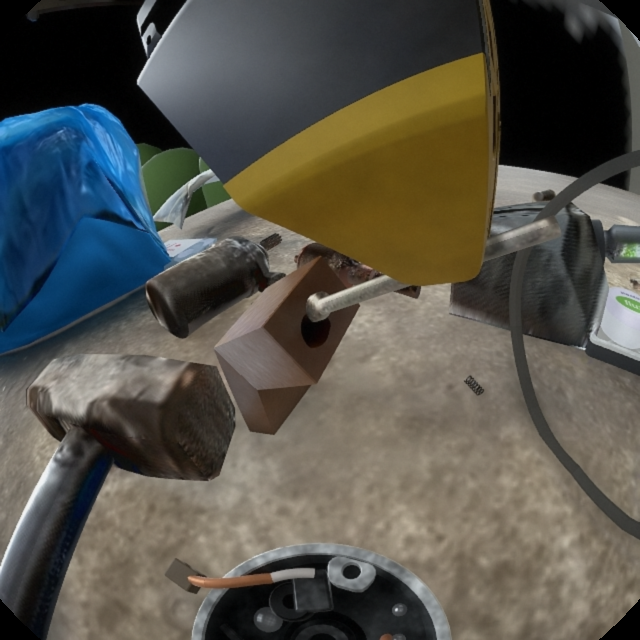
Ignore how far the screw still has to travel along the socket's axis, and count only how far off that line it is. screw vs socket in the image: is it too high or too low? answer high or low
high
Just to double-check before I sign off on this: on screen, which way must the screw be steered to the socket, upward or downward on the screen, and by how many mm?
Downward, 5.6 mm
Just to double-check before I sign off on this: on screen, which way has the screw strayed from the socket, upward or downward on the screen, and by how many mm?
Upward, 5.6 mm
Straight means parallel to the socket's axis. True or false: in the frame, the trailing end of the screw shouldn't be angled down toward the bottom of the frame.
True
